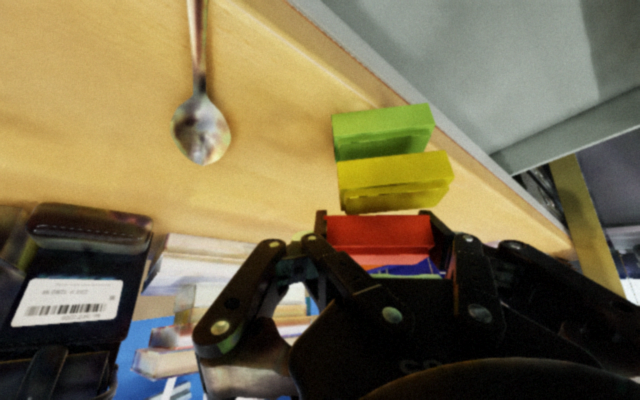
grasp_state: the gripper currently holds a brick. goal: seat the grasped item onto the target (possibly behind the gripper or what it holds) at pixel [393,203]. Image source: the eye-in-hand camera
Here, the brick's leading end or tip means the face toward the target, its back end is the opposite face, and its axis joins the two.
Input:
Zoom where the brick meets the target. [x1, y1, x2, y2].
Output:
[280, 110, 510, 340]
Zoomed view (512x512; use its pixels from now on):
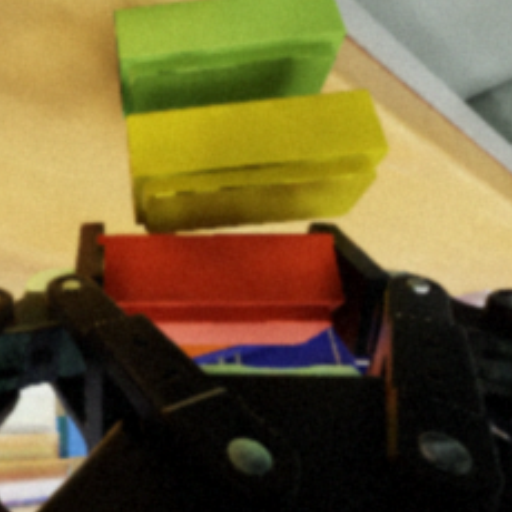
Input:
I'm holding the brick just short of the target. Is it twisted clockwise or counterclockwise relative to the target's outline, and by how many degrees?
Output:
Clockwise, 5 degrees.
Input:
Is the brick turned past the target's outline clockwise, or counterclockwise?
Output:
clockwise
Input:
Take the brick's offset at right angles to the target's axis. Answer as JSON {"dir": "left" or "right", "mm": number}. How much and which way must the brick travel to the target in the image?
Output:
{"dir": "right", "mm": 15.6}
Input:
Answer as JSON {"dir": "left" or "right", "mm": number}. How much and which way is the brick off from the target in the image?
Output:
{"dir": "left", "mm": 15.6}
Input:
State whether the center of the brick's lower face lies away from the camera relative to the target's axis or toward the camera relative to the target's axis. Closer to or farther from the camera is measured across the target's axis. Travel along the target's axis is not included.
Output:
away
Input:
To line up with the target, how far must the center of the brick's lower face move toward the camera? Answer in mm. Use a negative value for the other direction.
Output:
14.7
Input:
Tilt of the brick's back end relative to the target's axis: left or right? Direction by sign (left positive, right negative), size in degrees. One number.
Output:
3
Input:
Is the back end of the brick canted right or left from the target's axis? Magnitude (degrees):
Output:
left, 3 degrees
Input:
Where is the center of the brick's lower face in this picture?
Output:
(204, 254)
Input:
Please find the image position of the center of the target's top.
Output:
(252, 207)
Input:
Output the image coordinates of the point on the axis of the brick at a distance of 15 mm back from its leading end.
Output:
(209, 303)
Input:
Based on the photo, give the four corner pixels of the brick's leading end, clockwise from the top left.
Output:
(97, 234), (332, 232), (294, 271), (97, 272)
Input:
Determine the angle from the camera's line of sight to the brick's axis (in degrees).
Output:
70 degrees
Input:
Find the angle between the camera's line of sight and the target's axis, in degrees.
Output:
67 degrees
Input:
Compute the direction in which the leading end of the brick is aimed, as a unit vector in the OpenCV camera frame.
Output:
[0.00, -0.89, 0.45]
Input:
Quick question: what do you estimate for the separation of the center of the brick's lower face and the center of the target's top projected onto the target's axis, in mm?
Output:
5.9 mm
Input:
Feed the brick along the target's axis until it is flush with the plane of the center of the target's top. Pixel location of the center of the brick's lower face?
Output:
(201, 236)
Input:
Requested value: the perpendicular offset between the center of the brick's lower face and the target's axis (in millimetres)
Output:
21.5 mm
